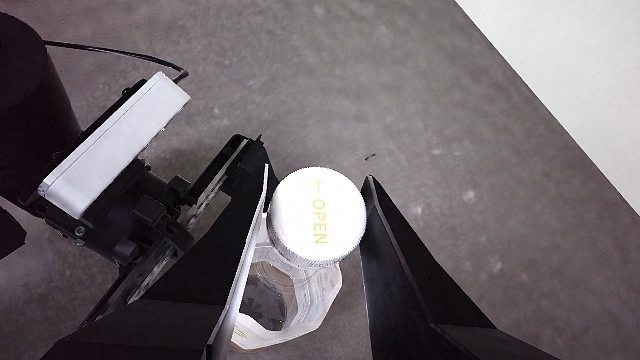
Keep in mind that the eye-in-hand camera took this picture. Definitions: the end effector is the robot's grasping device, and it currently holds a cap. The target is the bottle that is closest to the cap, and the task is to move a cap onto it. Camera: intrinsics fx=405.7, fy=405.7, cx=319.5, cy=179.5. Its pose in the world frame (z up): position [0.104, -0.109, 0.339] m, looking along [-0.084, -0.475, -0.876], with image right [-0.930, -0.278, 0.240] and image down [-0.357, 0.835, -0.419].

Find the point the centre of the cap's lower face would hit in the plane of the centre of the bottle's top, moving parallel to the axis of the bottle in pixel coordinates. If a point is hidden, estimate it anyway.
[294, 249]
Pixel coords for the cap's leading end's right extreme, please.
[354, 228]
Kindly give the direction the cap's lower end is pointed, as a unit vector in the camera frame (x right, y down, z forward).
[-0.20, 0.39, 0.90]
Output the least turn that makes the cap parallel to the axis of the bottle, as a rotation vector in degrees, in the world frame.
[3, -1, 0]
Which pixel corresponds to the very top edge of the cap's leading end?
[311, 183]
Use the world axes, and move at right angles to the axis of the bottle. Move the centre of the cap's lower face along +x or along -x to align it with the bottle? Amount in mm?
0.5 mm -x
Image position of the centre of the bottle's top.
[296, 247]
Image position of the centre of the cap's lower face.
[311, 225]
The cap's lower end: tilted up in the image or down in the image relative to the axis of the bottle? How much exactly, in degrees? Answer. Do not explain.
2° up
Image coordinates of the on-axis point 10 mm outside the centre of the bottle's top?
[301, 240]
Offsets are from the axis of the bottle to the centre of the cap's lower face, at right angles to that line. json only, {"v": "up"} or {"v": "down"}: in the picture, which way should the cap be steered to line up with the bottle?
{"v": "up"}
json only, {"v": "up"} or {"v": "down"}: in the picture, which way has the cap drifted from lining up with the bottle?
{"v": "down"}
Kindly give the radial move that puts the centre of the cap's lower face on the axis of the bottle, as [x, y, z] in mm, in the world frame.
[-0.5, -0.8, 0.0]
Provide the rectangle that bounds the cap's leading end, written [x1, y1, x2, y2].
[266, 183, 354, 270]
